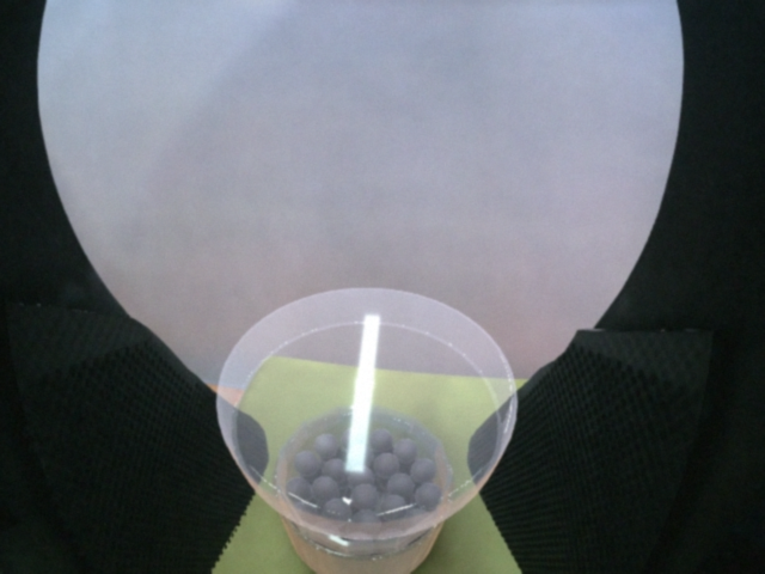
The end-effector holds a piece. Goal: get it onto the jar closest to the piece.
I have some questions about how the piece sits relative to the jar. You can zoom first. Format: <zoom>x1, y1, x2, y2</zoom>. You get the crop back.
<zoom>140, 104, 610, 574</zoom>
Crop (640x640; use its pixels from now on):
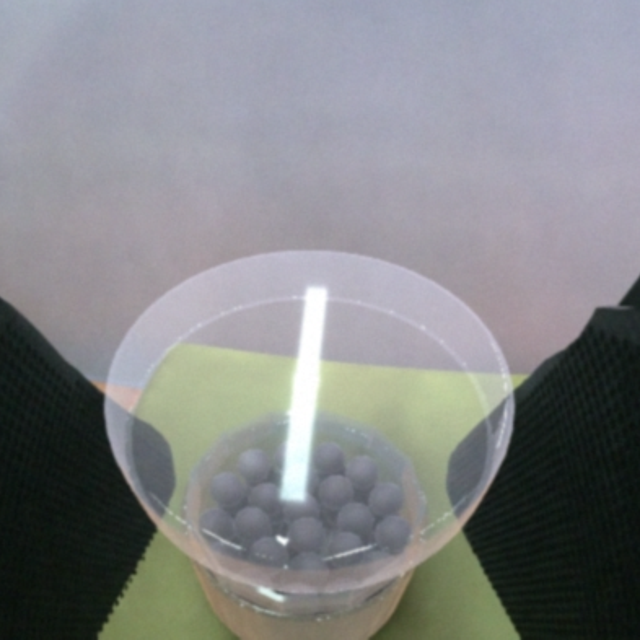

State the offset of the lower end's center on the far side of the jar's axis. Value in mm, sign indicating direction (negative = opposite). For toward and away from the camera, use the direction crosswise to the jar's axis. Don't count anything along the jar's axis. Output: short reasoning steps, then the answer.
Lower end at [309, 412], jar at [304, 492]
Gap along the axis ≈ 34.2 mm
Pushed straight on, it lands at [306, 519]
Its miss has a component of 26.4 px to the near side
Scale that way ≈ 3.79 px/mm
Offset = 26.4 / 3.79 = 7.0 mm
Final answer: -7.0

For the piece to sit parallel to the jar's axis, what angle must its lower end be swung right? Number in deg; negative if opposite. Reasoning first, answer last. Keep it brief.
Lower end at [309, 412]
10 mm back along its center line: [309, 370]
If it were straight, that would be at [310, 365]
The difference has a component of 1.7 px left
At about 6.9 px/mm, that's 1.7 / 6.9 = 0.2 mm
Its top leans asin(0.2 / 10) = 1° that way, so its lower end points right
Final answer: -1

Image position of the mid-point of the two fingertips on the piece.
[308, 443]

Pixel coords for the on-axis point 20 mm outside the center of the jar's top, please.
[306, 436]

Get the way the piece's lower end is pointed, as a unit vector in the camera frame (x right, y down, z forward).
[-0.03, 0.84, 0.54]

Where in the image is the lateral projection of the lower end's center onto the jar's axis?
[307, 382]
